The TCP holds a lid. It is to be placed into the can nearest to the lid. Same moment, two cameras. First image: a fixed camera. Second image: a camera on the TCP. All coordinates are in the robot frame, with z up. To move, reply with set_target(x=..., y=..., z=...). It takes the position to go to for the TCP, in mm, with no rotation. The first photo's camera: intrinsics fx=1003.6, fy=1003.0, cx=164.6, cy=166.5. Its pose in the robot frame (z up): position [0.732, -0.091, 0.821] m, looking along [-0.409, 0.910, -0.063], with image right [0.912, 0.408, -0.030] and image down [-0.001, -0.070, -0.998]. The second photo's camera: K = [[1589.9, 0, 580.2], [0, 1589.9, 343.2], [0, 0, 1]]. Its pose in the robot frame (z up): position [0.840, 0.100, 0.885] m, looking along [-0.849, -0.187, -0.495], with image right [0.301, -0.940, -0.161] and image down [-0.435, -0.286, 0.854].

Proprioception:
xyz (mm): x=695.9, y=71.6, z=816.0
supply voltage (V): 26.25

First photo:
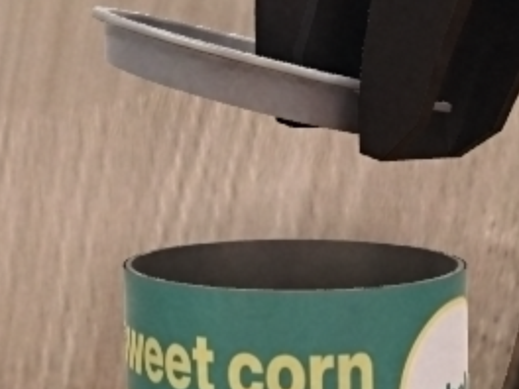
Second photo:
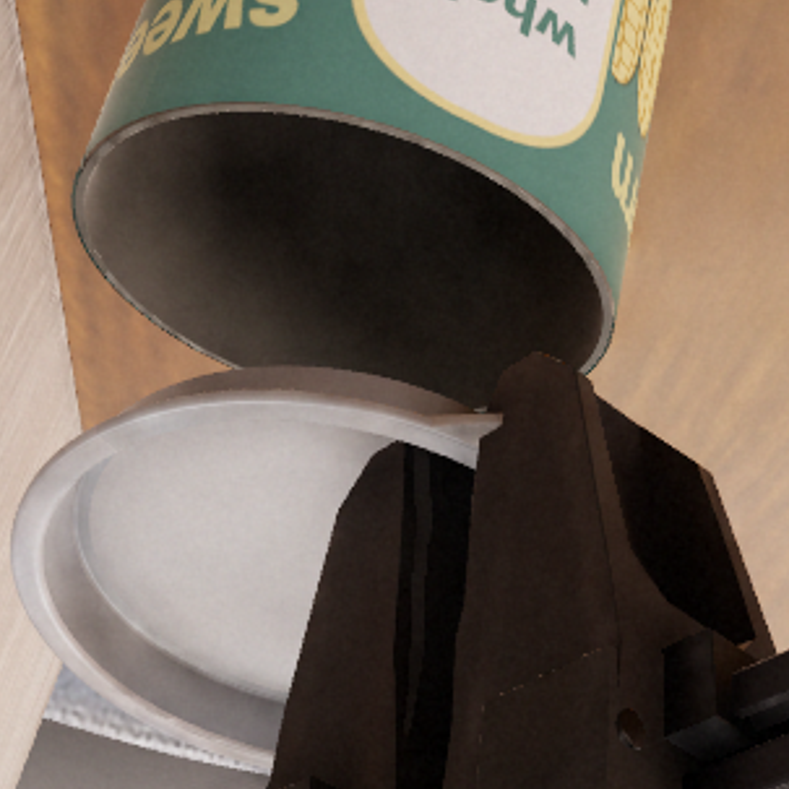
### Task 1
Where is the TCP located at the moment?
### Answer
x=695.9, y=71.6, z=816.0
